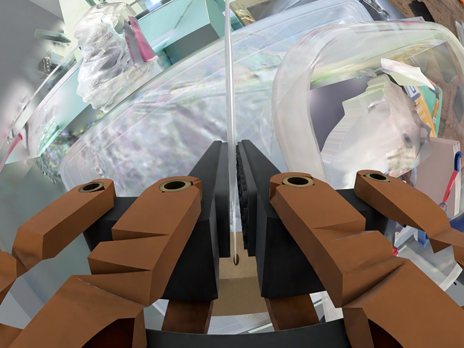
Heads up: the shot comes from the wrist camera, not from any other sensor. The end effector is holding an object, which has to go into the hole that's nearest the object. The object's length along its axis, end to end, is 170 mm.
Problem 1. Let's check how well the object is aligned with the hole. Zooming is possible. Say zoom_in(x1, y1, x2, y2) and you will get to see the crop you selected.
zoom_in(200, 200, 300, 300)
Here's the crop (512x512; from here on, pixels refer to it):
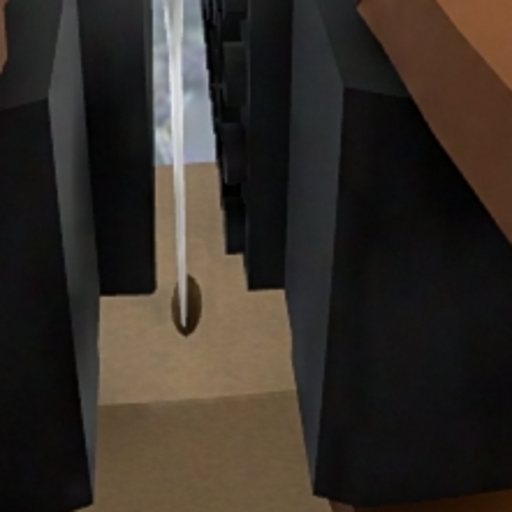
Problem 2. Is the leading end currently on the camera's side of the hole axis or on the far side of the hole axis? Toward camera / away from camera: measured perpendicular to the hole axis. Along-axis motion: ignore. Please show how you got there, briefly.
Leading end at (183, 321), hole at (186, 304)
Gap along the axis ≈ 0.5 mm
Pushed straight in, it lands at (183, 323)
Its miss has a component of 18.8 px towards the camera
Scale that way ≈ 6.54 px/mm
Offset = 18.8 / 6.54 = 2.9 mm
Final answer: Camera's side
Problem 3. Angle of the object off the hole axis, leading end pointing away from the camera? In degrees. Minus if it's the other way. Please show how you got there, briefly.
Leading end at (183, 321)
30 mm back along its center line: (175, 63)
If it were straight, that would be at (169, 107)
The difference has a component of 55.6 px away from the camera
At about 6.01 px/mm, that's 55.6 / 6.01 = 9.3 mm
Its back end leans asin(9.3 / 30) = 18° that way, so its leading end points towards the camera
Final answer: -18
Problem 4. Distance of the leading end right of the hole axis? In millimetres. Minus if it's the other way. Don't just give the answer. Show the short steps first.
Leading end at (183, 321), hole at (186, 304)
Gap along the axis ≈ 0.5 mm
Pushed straight in, it lands at (183, 323)
Its miss has a component of 4.1 px left
Scale that way ≈ 9.05 px/mm
Offset = 4.1 / 9.05 = 0.5 mm
Final answer: -0.5
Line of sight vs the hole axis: 42 deg
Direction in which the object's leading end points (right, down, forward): [0.03, 0.99, 0.11]
